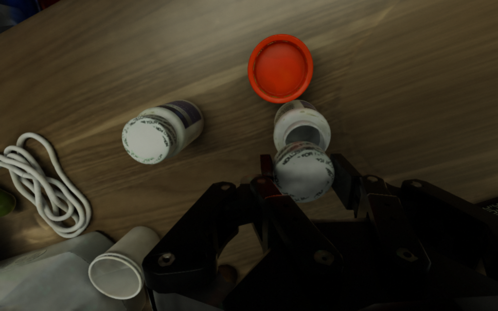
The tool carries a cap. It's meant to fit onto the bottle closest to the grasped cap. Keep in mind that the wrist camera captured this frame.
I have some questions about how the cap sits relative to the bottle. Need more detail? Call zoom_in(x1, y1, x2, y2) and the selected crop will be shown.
zoom_in(250, 120, 360, 230)
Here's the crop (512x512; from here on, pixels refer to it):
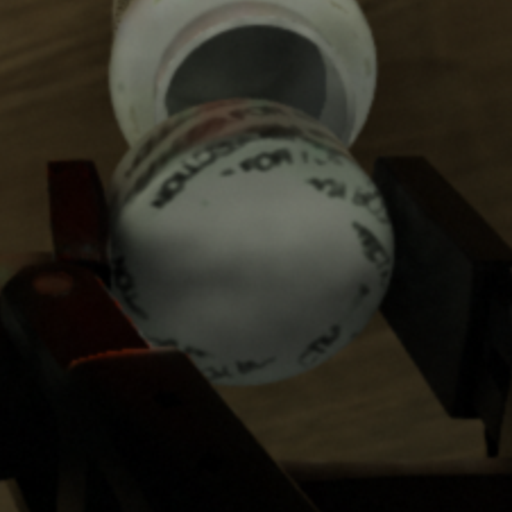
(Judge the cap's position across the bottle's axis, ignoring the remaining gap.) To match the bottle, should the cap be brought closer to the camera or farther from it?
Closer
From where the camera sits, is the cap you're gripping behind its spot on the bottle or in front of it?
Behind
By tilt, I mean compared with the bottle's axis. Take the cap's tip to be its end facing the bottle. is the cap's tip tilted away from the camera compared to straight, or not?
no
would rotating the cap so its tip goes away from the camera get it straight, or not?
yes
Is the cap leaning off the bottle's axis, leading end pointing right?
no
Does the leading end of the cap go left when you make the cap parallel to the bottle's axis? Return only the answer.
no
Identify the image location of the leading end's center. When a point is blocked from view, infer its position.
(229, 215)
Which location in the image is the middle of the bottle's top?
(253, 114)
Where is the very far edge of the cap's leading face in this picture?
(260, 319)
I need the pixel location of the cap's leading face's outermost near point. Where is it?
(195, 101)
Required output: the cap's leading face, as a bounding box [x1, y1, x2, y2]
[101, 95, 358, 324]
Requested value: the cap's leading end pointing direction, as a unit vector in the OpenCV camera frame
[0.00, -0.41, 0.91]
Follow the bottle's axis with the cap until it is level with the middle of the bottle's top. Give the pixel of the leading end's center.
(222, 184)
